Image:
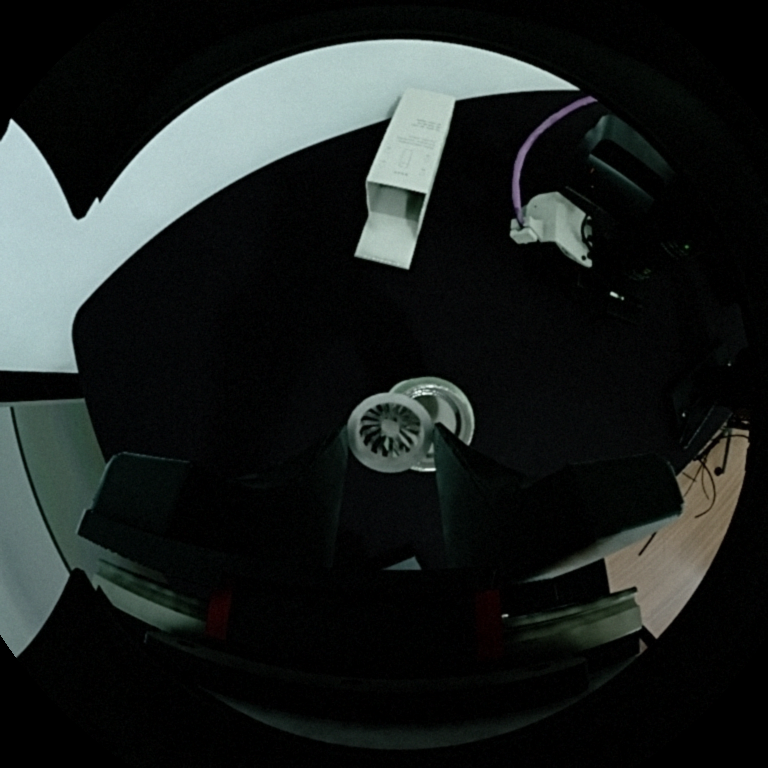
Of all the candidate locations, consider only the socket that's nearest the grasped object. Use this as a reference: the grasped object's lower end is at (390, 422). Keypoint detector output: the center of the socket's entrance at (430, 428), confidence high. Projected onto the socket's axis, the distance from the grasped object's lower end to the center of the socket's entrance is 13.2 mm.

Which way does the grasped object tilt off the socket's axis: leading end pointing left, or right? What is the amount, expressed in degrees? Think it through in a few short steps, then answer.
Leading end at (390, 422)
10 mm back along its center line: (390, 429)
If it were straight, that would be at (390, 424)
The difference has a component of 0.6 px left
At about 2.0 px/mm, that's 0.6 / 2.0 = 0.3 mm
Its rear end leans asin(0.3 / 10) = 2° that way, so its leading end points right
Answer: Right, 2°
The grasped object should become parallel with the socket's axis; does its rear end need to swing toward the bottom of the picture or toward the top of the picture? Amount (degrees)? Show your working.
Leading end at (390, 422)
10 mm back along its center line: (390, 429)
If it were straight, that would be at (390, 424)
The difference has a component of 5.3 px toward the bottom of the picture
At about 1.97 px/mm, that's 5.3 / 1.97 = 2.7 mm
Its rear end leans asin(2.7 / 10) = 16° that way, so its leading end points toward the top of the picture
Answer: Up, 16°
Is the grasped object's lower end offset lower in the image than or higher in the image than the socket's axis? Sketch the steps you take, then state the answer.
Leading end at (390, 422), socket at (430, 428)
Gap along the axis ≈ 13.2 mm
Pushed straight in, it lands at (390, 419)
Its miss has a component of 9.5 px toward the top of the picture
Scale that way ≈ 1.72 px/mm
Offset = 9.5 / 1.72 = 5.5 mm
Answer: Higher
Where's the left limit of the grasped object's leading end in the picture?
(362, 421)
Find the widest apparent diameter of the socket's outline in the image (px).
82 px
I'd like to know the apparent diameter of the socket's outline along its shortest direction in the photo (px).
80 px
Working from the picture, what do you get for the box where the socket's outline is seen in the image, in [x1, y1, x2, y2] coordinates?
[389, 387, 470, 468]
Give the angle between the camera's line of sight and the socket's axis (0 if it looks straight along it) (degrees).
11°
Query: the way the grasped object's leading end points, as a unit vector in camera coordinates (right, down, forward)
[0.05, -0.27, 0.96]
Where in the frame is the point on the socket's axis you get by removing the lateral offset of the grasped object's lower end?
(434, 432)
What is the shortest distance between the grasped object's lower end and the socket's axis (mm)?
23.8 mm
